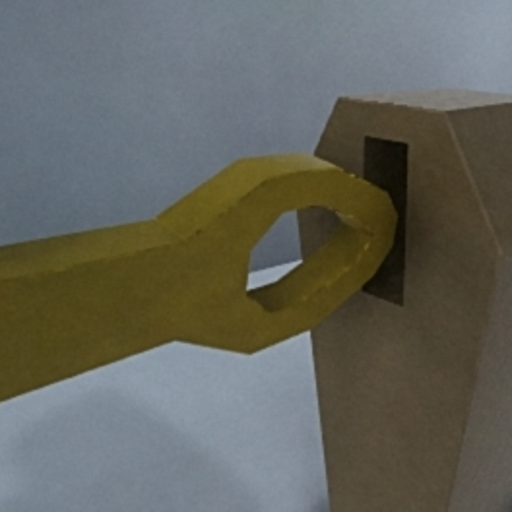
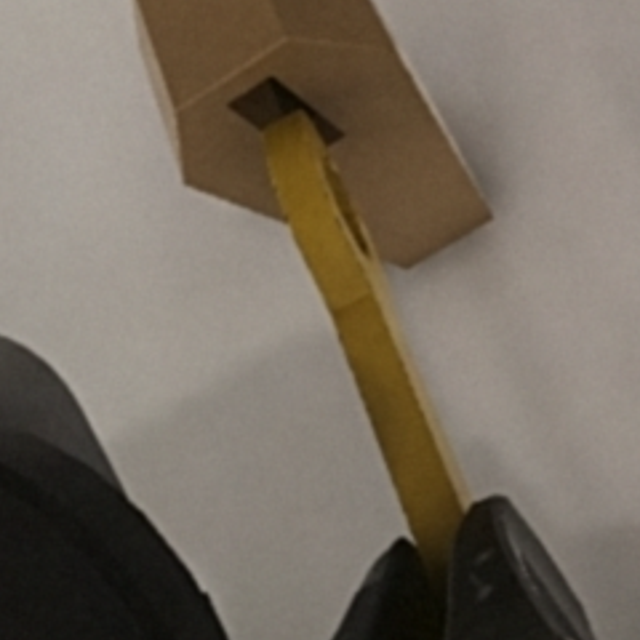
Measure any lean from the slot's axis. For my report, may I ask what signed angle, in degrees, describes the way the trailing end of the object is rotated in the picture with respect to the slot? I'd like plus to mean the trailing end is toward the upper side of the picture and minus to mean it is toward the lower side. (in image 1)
+2.5°

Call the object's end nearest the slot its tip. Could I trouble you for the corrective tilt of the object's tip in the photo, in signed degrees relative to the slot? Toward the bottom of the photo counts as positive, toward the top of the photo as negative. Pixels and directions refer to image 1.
-2.5°

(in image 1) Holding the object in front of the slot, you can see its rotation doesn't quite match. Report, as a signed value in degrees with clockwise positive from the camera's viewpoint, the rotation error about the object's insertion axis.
+8.6 degrees
